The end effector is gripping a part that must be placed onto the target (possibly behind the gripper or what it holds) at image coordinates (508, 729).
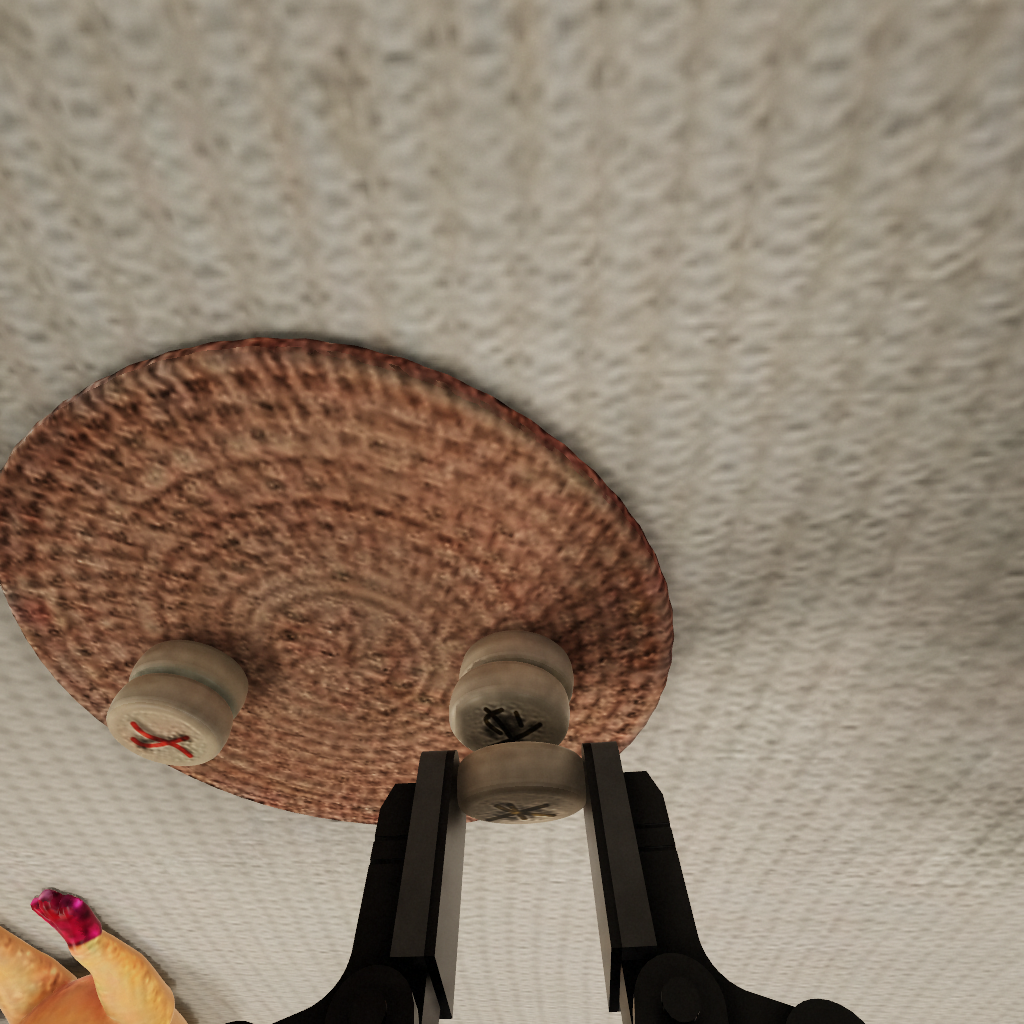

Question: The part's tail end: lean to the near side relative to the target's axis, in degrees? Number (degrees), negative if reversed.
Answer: -13
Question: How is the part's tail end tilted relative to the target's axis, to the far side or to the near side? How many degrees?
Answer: Far side, 13°
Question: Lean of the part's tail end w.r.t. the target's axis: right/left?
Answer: Right
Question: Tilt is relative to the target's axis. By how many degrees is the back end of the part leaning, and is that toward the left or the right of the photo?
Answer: 5°, toward the right.
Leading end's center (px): (521, 762)
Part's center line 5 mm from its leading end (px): (521, 787)
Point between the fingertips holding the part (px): (522, 803)
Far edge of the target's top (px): (507, 763)
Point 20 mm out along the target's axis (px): (502, 823)
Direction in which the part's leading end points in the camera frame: [-0.02, -0.76, 0.65]
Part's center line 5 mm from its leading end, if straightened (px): (520, 785)
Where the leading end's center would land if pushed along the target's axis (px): (522, 731)
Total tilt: 13°
